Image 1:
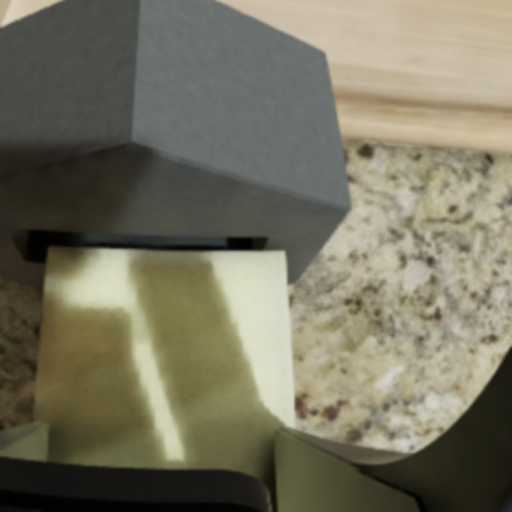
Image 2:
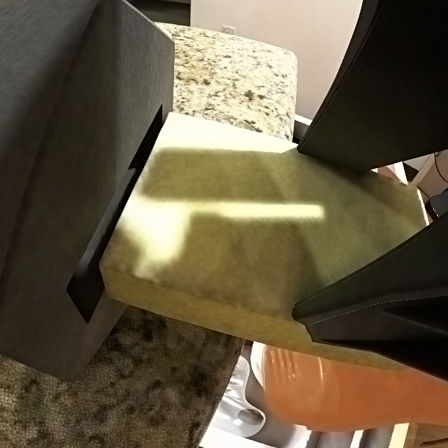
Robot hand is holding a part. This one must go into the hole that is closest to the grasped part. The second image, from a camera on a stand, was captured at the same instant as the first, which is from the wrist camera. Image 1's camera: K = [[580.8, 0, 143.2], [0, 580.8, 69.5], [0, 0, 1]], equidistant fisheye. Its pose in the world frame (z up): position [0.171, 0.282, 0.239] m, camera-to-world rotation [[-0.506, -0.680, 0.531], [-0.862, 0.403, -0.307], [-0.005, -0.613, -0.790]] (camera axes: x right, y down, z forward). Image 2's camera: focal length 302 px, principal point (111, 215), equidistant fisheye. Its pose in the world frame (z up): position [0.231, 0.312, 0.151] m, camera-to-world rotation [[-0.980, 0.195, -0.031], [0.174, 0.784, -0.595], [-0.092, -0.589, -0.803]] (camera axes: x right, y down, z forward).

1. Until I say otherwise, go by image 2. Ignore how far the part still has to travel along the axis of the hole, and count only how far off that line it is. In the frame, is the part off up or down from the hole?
up
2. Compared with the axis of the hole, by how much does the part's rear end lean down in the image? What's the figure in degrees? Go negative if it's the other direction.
0
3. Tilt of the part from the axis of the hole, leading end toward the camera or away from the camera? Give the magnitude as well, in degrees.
1 deg toward
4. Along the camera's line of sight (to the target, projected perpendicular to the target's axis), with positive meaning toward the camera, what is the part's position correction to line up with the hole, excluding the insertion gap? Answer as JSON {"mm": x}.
{"mm": 9}
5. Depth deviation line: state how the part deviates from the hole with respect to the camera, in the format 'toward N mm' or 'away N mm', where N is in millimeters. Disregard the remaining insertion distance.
away 9 mm
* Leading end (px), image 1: (166, 262)
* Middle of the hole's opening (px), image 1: (137, 252)
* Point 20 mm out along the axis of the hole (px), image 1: (134, 318)
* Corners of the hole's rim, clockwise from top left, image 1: (5, 227), (270, 236), (253, 270), (24, 261)
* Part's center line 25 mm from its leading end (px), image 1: (164, 343)
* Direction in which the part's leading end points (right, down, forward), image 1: [0.04, -0.79, 0.61]
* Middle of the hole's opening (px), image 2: (129, 204)
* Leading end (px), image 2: (141, 194)
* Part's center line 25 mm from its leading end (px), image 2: (214, 214)
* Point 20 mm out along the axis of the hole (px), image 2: (192, 221)
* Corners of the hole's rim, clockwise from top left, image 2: (162, 102), (161, 160), (87, 325), (65, 289)
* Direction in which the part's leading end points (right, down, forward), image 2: [-0.92, -0.26, 0.29]
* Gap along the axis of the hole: 1 mm
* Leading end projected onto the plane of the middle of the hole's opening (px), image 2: (138, 194)
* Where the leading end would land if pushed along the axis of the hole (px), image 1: (166, 259)
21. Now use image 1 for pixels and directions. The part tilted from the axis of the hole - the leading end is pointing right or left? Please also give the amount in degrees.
0 deg
